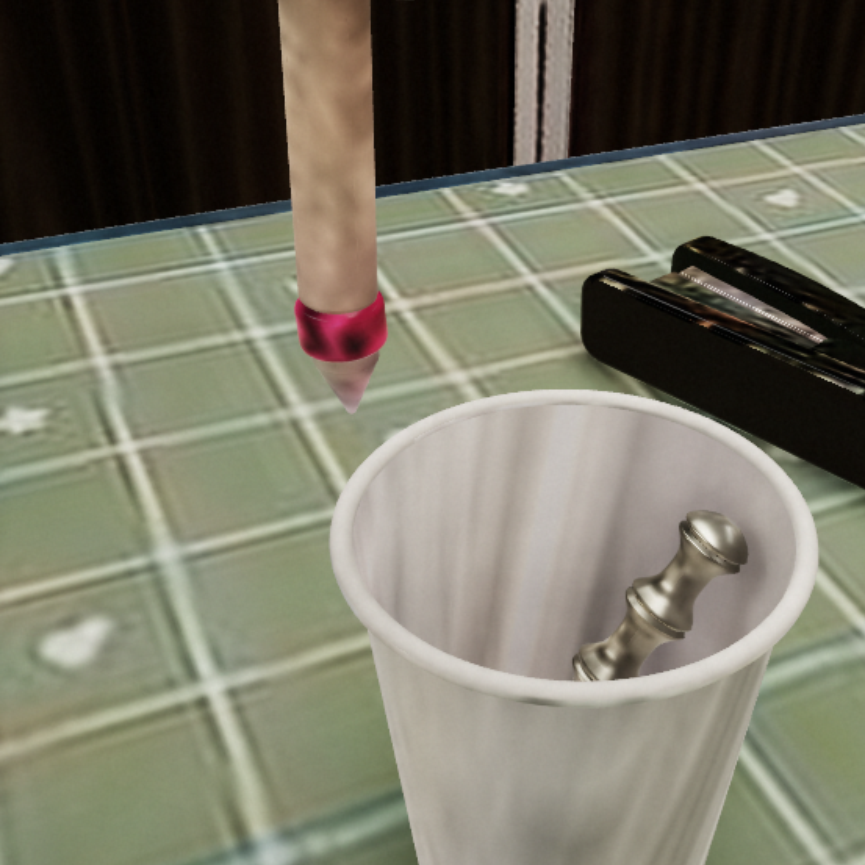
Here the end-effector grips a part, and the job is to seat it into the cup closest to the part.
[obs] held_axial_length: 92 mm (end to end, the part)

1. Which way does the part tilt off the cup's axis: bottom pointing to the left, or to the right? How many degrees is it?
left, 1 degree
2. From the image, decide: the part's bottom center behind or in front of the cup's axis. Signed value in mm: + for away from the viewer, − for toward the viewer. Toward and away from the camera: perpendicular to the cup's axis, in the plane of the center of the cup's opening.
3
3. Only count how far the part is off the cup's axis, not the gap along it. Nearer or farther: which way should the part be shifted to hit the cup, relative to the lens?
Nearer
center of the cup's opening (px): (576, 515)
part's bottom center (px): (351, 412)
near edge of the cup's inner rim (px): (597, 679)
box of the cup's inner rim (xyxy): [349, 394, 800, 678]
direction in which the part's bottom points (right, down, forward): [-0.06, 0.83, 0.56]
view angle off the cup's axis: 52 degrees
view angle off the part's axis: 57 degrees
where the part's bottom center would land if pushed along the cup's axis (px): (358, 507)
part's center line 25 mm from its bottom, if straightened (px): (338, 255)
